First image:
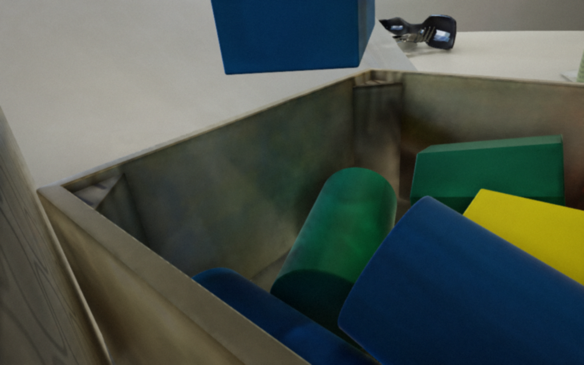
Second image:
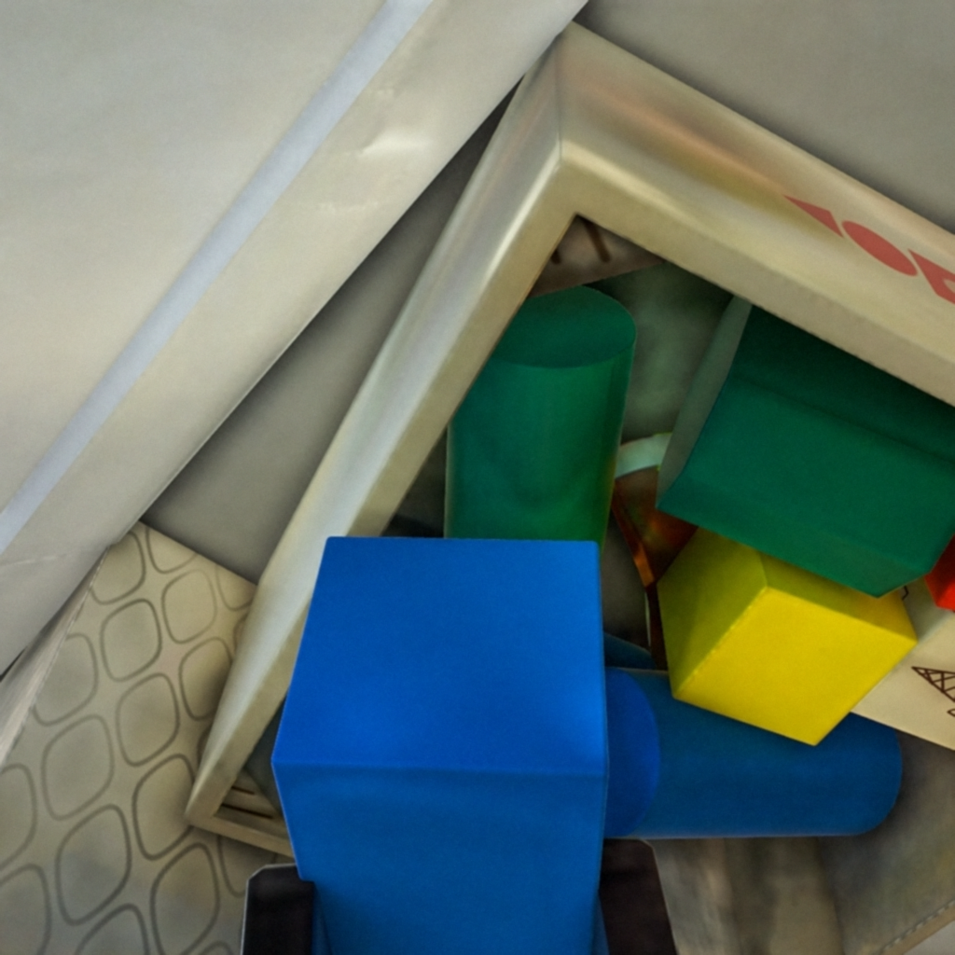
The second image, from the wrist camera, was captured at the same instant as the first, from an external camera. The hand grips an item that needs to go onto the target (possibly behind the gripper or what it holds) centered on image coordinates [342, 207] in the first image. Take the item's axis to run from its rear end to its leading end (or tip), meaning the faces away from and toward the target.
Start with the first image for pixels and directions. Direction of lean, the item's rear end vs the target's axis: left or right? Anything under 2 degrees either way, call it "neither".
neither
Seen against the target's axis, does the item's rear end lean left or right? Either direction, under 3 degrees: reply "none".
none
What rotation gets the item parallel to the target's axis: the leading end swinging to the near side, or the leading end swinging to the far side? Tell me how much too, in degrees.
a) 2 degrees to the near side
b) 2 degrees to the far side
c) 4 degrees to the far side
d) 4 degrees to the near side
a
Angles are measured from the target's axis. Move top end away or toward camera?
away
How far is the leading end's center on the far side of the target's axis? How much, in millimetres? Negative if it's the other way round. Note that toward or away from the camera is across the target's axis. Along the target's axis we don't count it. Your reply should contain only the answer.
9
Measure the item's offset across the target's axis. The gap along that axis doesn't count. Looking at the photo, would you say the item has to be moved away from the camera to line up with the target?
No
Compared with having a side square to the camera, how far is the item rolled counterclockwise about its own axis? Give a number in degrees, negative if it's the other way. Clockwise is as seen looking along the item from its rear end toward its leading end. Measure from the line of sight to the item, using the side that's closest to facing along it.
-12
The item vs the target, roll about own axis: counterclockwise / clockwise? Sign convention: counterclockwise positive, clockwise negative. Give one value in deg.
4
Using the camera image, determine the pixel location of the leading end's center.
(315, 45)
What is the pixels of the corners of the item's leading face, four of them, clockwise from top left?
(224, 75), (290, 32), (375, 25), (359, 68)
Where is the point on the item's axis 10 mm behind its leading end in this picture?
(311, 5)
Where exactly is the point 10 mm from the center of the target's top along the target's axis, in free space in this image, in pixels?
(341, 178)
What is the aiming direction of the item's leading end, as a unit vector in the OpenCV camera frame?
[0.11, 0.87, 0.48]
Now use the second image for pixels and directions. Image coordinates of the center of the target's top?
(529, 522)
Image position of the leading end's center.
(469, 711)
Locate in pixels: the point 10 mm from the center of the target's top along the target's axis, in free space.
(529, 563)
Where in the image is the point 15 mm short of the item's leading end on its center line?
(461, 818)
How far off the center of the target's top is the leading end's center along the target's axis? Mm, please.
46 mm
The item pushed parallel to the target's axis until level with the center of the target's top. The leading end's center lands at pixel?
(484, 483)
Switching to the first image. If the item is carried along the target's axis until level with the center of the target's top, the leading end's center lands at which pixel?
(323, 193)
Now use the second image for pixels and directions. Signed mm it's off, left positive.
8 mm
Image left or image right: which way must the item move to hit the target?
Image right
